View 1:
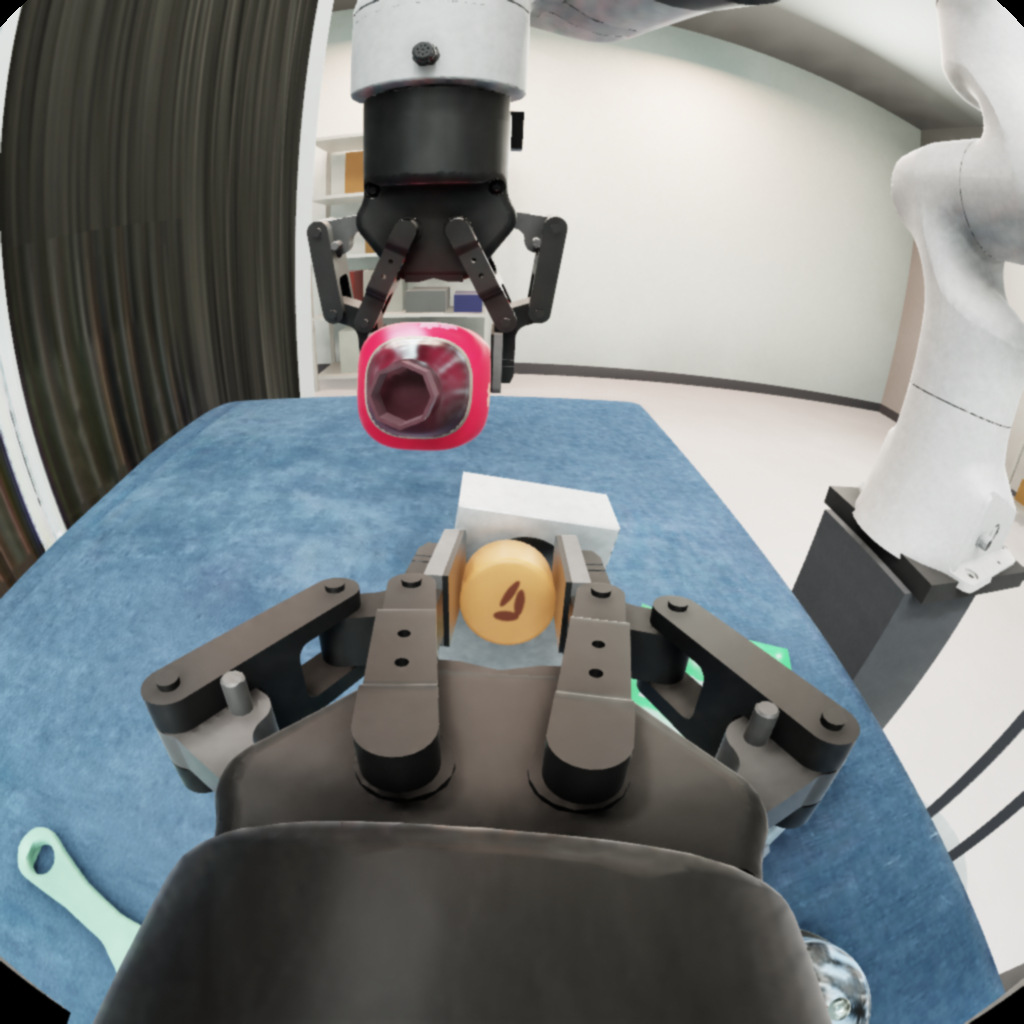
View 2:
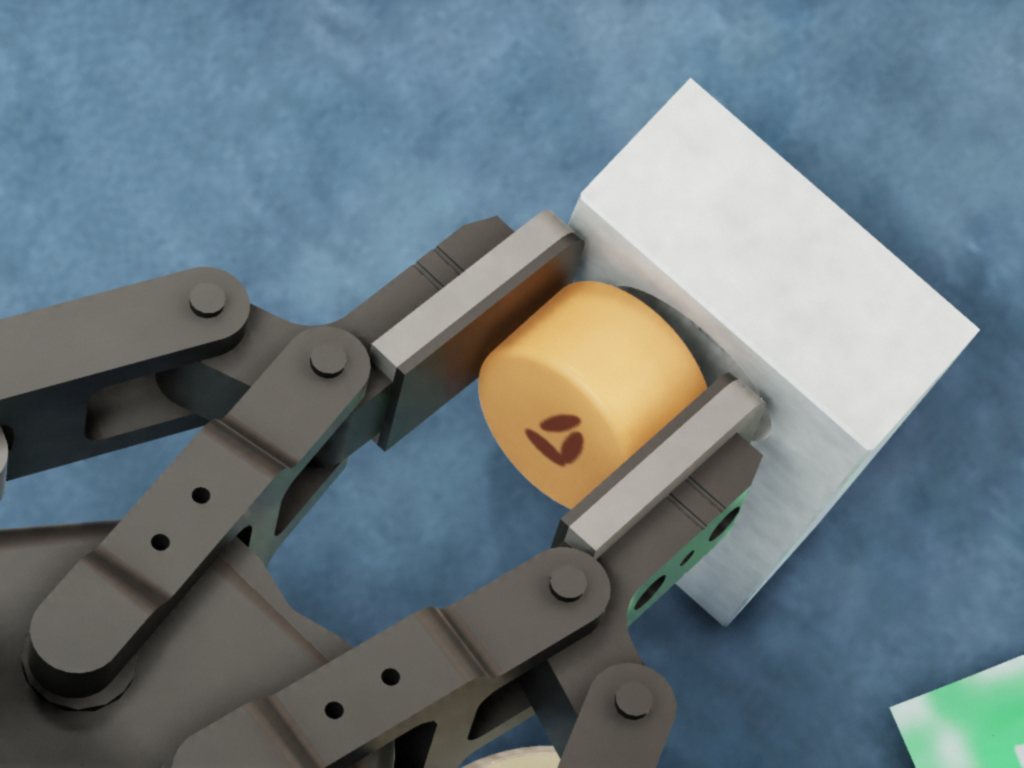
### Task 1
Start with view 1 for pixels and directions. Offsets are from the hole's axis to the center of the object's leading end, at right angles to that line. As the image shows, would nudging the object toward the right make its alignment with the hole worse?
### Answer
No
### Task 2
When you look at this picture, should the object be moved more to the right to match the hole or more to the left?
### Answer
right
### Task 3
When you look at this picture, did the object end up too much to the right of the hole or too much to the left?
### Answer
left
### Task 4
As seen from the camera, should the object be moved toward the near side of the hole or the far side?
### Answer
far
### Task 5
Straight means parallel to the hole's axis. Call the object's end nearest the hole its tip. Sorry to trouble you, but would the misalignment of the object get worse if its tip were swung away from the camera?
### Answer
Yes
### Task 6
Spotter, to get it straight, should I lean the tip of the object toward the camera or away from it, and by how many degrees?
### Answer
Toward the camera, 15.6°
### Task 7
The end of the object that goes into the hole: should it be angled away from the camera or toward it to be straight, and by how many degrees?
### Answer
Toward the camera, 15.6°
